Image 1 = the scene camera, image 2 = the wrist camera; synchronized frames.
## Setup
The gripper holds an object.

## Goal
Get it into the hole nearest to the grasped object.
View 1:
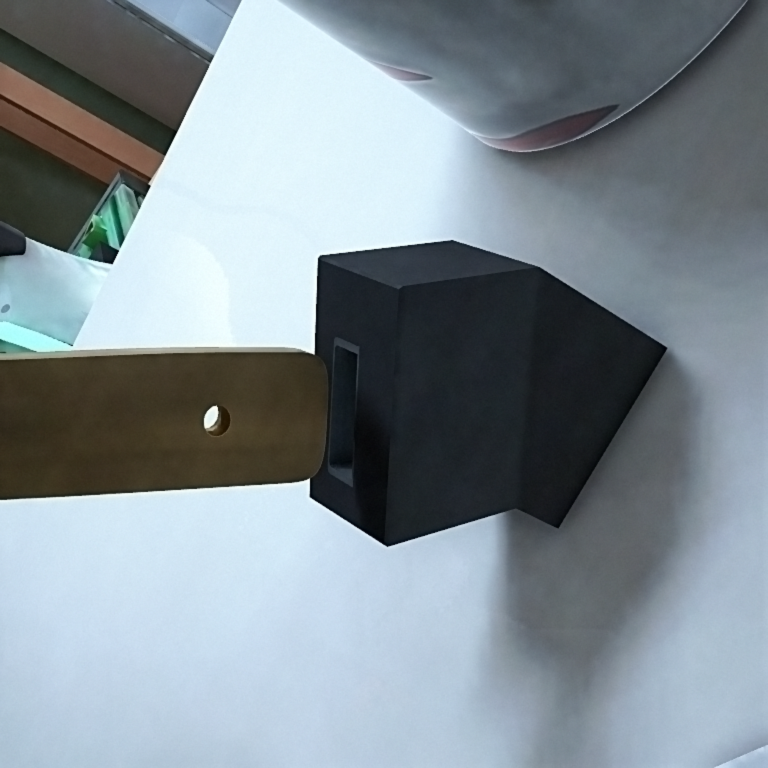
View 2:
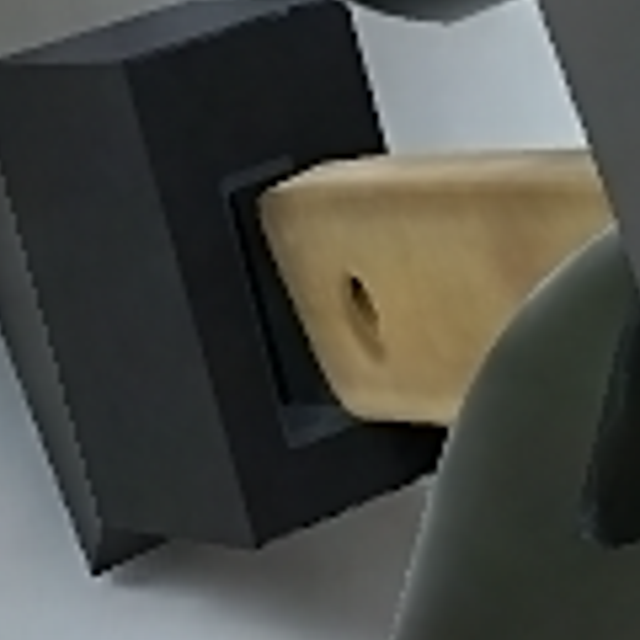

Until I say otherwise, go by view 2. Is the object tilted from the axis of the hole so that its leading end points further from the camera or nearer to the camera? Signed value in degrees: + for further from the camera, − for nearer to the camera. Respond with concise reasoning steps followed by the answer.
If it were straight, the object would be seen about 29° from end-on
It's seen about 18° from end-on
Its rear end leans 29 - 18 = 11° nearer to the camera, so its leading end points further from the camera
Final answer: +11

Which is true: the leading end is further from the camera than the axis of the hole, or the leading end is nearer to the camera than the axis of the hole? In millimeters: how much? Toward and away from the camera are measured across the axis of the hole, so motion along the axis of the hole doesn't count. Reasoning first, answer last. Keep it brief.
View 2: leading end at (321, 293), hole at (289, 302)
View 1: leading end at (319, 413), hole at (342, 411)
Let g be the gap along the axis, d the offset away from view 2's camera, and s the offset downward in view 2
s ≈ -1.1 mm
In view 2 it looks 3.1 mm out along the axis: 0.48 g + 0.88 d = 3.1
In view 1 it looks 4.4 mm out along the axis: 0.83 g - 0.38 d + 0.41 s = 4.4
Solving: g = 6.0 mm, d = 0.3 mm
Final answer: Further, 0.3 mm

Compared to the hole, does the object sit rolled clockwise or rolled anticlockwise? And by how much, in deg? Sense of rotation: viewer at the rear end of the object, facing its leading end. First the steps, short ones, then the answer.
Across its leading end, its midline runs from (278, 197) to (364, 389)
Matched to the hole, that would run from (290, 192) to (352, 394)
So it's rolled about 7° anticlockwise
Final answer: Anticlockwise, 7°

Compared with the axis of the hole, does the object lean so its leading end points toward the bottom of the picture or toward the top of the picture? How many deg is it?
Down, 1°

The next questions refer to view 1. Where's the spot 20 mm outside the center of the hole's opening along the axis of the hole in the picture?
(254, 430)

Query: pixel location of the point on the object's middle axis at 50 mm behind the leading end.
(55, 423)

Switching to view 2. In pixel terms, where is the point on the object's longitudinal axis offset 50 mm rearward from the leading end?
(498, 294)

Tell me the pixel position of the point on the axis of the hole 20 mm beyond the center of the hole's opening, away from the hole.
(389, 309)

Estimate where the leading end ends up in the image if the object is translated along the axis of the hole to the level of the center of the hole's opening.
(292, 292)

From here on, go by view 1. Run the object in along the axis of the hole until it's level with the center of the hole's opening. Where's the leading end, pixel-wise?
(345, 408)
